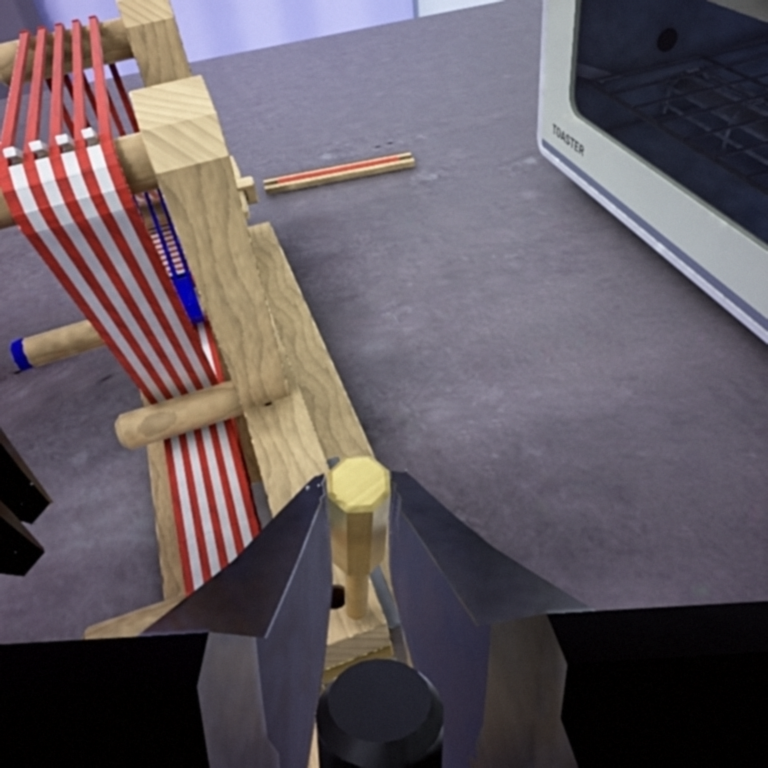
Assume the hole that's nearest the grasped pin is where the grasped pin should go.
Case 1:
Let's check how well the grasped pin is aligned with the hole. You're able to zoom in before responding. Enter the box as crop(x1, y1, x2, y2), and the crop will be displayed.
crop(290, 550, 420, 680)
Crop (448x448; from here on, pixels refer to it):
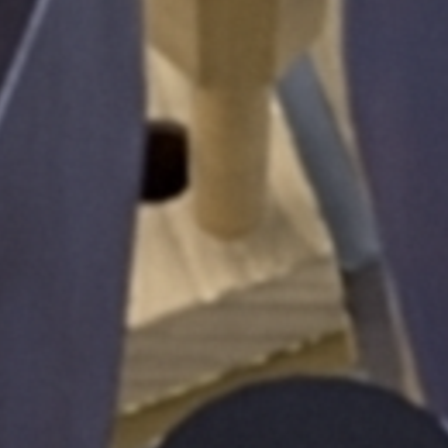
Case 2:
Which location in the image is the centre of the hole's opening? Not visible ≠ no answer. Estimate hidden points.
[156, 160]
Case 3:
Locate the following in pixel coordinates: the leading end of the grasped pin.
[228, 208]
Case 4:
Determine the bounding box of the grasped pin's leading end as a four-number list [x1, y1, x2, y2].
[190, 170, 266, 246]
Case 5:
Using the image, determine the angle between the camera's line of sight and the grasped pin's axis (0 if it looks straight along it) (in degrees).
17
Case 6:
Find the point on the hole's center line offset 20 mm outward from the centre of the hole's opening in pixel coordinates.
[115, 22]
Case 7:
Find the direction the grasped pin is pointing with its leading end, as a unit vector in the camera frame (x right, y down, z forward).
[-0.04, 0.58, 0.82]
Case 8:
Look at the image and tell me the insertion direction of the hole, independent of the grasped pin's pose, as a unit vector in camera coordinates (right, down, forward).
[0.11, 0.73, 0.68]
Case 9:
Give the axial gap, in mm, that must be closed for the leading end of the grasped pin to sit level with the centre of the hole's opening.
1.9 mm
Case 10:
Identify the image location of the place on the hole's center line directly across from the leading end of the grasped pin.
[153, 148]
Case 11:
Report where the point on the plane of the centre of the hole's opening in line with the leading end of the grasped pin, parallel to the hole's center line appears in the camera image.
[231, 220]
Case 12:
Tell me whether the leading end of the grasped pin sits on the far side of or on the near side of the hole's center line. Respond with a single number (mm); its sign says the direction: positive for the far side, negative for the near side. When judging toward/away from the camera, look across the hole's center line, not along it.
-7.2
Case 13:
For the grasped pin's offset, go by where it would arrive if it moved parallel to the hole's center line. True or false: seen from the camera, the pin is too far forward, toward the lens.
True
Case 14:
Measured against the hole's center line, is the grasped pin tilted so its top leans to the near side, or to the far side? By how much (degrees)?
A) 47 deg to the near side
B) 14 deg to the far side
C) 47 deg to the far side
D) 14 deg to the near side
D
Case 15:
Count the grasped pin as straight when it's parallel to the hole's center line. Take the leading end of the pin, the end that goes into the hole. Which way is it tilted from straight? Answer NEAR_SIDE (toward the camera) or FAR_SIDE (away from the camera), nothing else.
FAR_SIDE
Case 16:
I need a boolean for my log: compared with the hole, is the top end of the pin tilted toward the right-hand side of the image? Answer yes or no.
yes
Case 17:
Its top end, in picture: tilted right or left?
right
